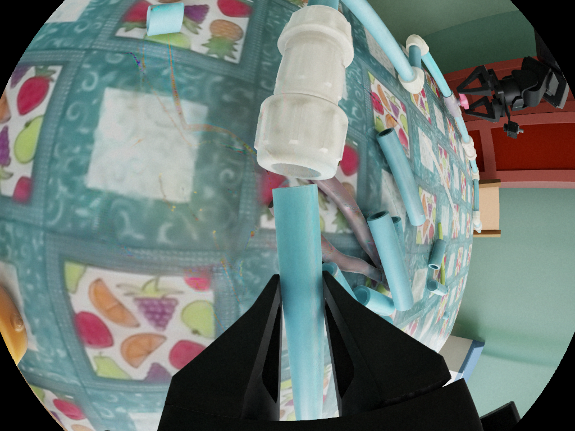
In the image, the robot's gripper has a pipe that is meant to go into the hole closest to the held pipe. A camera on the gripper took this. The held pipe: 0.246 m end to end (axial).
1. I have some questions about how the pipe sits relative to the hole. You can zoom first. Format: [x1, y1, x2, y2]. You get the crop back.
[150, 140, 360, 350]
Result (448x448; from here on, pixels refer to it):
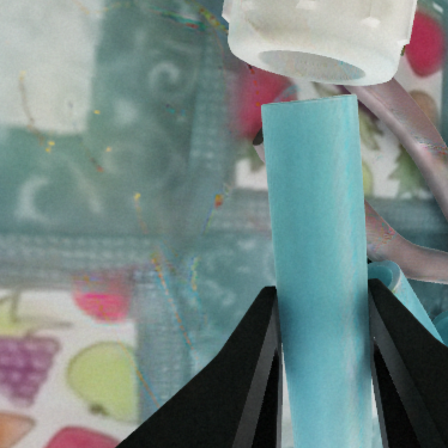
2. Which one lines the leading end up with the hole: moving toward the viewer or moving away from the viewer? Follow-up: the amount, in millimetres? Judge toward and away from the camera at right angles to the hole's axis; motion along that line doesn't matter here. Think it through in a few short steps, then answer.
Leading end at (308, 96), hole at (311, 66)
Gap along the axis ≈ 5.3 mm
Pushed straight in, it lands at (312, 73)
Its miss has a component of 6.2 px away from the viewer
Scale that way ≈ 1.0 px/mm
Offset = 6.2 / 1.0 = 6.2 mm
Answer: 6.2 mm toward
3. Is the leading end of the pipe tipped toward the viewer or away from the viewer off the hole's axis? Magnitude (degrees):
7° toward
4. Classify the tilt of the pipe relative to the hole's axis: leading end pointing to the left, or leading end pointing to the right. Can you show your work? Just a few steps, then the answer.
Leading end at (308, 96)
50 mm back along its center line: (323, 311)
If it were straight, that would be at (269, 318)
The difference has a component of 53.1 px to the right
At about 4.35 px/mm, that's 53.1 / 4.35 = 12.2 mm
Its rear end leans asin(12.2 / 50) = 14° that way, so its leading end points to the left
Answer: left
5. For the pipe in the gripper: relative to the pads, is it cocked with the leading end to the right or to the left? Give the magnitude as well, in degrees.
0°
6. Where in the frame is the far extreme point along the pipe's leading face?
(306, 98)
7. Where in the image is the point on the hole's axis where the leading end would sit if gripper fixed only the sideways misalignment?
(306, 91)
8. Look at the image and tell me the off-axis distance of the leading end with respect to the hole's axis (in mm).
6.2
